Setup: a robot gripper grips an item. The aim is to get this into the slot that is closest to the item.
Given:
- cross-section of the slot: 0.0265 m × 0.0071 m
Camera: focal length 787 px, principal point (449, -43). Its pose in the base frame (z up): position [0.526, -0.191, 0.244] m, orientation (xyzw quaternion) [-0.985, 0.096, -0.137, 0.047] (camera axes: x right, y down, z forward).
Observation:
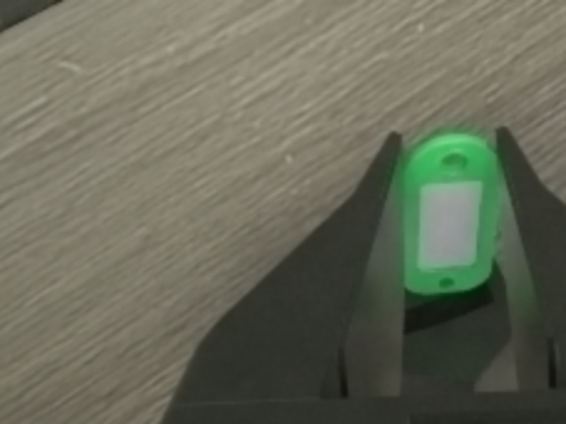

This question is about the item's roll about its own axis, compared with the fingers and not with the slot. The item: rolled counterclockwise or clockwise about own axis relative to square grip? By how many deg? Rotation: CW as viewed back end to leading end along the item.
7.5 degrees counterclockwise

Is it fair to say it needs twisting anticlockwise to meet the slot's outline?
Yes

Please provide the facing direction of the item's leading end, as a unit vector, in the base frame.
[-0.05, -0.80, -0.59]

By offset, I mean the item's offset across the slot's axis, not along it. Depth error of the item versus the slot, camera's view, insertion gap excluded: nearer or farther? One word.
nearer

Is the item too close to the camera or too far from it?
Too close

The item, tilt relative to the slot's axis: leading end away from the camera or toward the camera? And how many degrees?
0.4 degrees away

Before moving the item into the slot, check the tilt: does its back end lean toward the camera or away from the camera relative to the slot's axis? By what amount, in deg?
0.4 degrees toward

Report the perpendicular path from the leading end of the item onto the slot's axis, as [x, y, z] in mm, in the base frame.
[0.1, 1.8, -2.6]

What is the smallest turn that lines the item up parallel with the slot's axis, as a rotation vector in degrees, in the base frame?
[-2, -3, 4]
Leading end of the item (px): (444, 289)
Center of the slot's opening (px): (443, 309)
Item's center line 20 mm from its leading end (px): (448, 233)
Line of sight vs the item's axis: 37.1 degrees
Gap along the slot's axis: 11.7 mm
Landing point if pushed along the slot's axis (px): (447, 319)
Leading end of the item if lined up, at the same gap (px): (441, 279)
